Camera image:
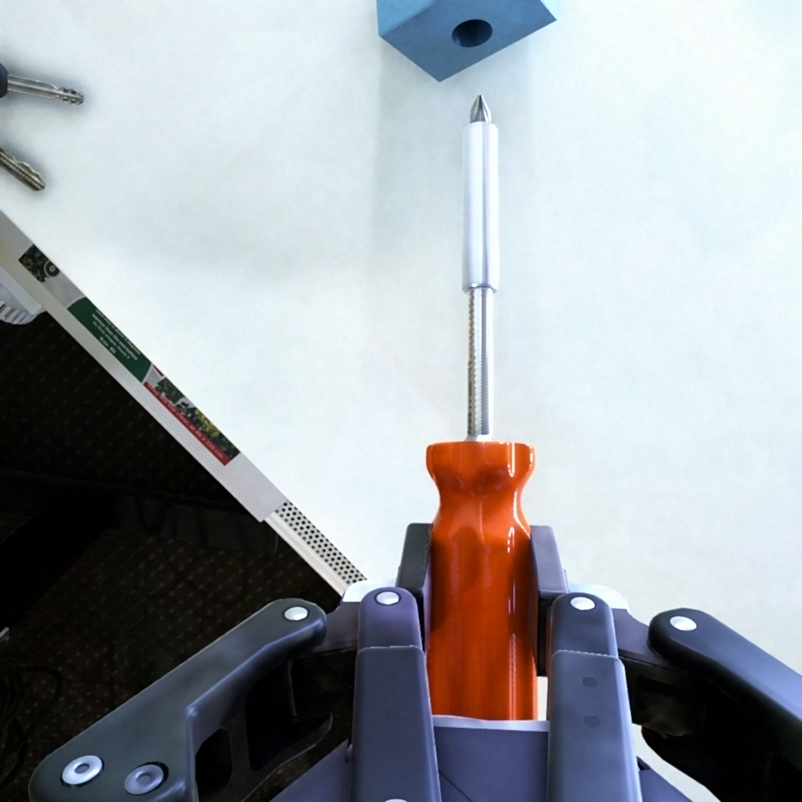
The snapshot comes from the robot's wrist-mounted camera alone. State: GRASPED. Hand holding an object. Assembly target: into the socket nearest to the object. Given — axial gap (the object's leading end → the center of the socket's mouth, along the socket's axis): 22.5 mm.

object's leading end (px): [480, 95]
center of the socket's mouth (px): [472, 33]
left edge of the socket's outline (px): [451, 37]
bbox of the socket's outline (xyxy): [451, 19, 492, 47]
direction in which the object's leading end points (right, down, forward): [0.02, -0.99, 0.15]
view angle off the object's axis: 57.1°
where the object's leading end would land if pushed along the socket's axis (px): [473, 26]
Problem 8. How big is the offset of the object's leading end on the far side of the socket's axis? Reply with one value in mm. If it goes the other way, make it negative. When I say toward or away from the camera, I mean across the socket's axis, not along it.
-3
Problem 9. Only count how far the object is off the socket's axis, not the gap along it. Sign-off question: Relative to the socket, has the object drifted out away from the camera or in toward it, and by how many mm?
In toward the camera, 3 mm
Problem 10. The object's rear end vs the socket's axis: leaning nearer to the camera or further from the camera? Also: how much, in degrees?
nearer, 0.9°
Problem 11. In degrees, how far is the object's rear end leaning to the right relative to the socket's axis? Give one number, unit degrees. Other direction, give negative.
-4.9
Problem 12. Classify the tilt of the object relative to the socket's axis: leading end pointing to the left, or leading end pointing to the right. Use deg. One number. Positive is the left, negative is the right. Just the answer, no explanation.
-4.9
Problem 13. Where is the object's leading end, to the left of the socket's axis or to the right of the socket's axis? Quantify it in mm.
right, 1 mm
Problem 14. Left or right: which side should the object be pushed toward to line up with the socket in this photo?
left
